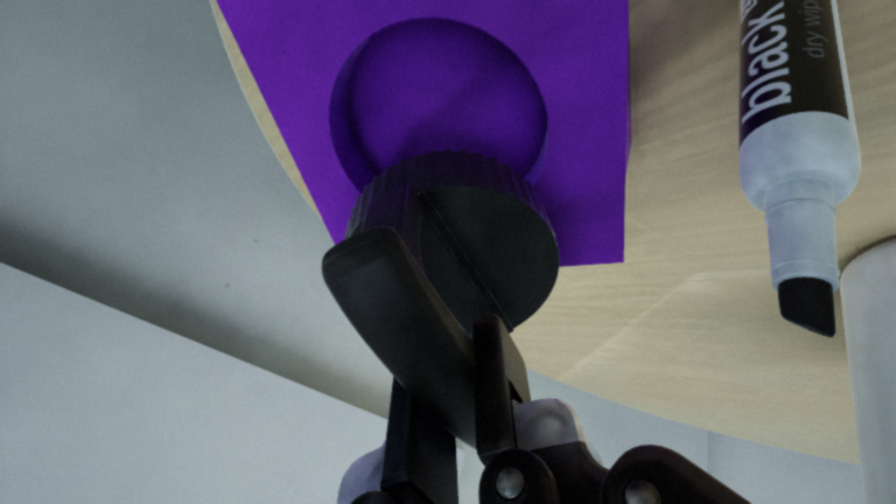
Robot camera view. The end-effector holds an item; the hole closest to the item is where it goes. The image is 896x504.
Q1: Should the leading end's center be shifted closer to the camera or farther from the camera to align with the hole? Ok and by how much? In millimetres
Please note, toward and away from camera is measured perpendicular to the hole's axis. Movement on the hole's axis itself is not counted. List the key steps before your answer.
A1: Leading end at (447, 239), hole at (435, 141)
Gap along the axis ≈ 9.2 mm
Pushed straight in, it lands at (452, 224)
Its miss has a component of 71.1 px farther from the camera
Scale that way ≈ 2.5 px/mm
Offset = 71.1 / 2.5 = 28.4 mm
Answer: 28.4 mm closer

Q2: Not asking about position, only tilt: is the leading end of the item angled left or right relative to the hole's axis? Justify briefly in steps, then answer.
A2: Leading end at (447, 239)
50 mm back along its center line: (457, 357)
If it were straight, that would be at (415, 352)
The difference has a component of 41.4 px right
At about 3.83 px/mm, that's 41.4 / 3.83 = 10.8 mm
Its rear end leans asin(10.8 / 50) = 12° that way, so its leading end points left
Answer: left
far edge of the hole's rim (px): (408, 225)
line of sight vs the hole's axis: 26 degrees
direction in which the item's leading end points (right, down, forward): [-0.05, -0.64, 0.77]
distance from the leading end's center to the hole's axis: 32.2 mm
